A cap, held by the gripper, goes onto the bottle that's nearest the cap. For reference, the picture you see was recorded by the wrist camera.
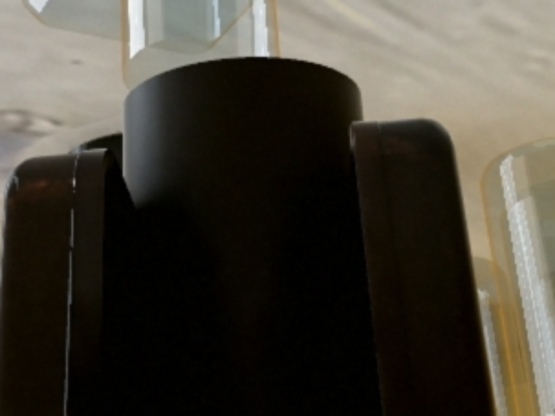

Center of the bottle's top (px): [202, 73]
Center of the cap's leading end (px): [242, 106]
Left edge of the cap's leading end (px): [122, 112]
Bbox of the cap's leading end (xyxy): [122, 56, 360, 148]
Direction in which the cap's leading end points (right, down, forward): [-0.07, -0.88, 0.46]
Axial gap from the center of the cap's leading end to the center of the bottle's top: 1 mm
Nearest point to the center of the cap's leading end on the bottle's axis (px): [202, 88]
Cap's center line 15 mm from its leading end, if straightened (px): [253, 286]
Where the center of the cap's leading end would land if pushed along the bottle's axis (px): [241, 91]
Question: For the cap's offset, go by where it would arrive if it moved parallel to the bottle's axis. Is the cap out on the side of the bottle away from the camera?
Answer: Yes
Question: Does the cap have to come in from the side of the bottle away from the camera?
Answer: Yes
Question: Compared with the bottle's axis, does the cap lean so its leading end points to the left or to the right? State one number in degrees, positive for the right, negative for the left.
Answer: 0
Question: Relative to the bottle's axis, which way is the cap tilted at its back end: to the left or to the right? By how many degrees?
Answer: 0°
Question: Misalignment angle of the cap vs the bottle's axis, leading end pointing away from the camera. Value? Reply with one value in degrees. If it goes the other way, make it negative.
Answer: -5
